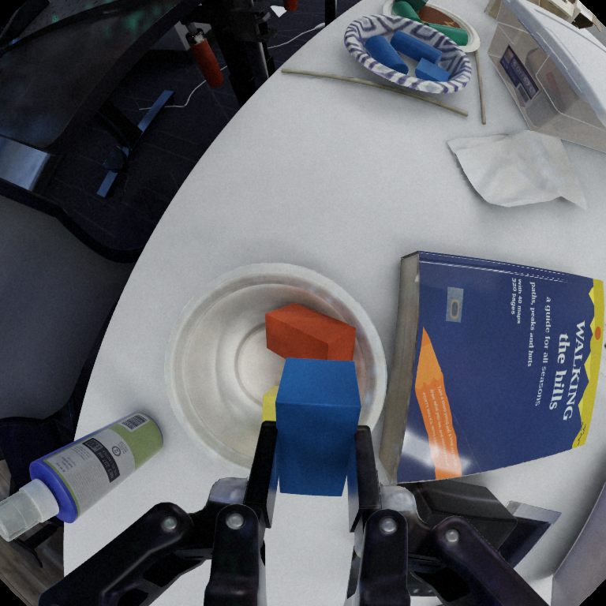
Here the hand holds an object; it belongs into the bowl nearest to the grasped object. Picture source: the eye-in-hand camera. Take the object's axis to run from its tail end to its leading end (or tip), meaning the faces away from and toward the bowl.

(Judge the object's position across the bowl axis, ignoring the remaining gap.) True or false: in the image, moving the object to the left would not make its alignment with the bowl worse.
True
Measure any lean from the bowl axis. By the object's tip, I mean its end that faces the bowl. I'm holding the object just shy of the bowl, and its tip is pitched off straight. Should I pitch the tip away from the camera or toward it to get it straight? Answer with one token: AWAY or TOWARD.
AWAY
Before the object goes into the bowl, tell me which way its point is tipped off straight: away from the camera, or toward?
Toward
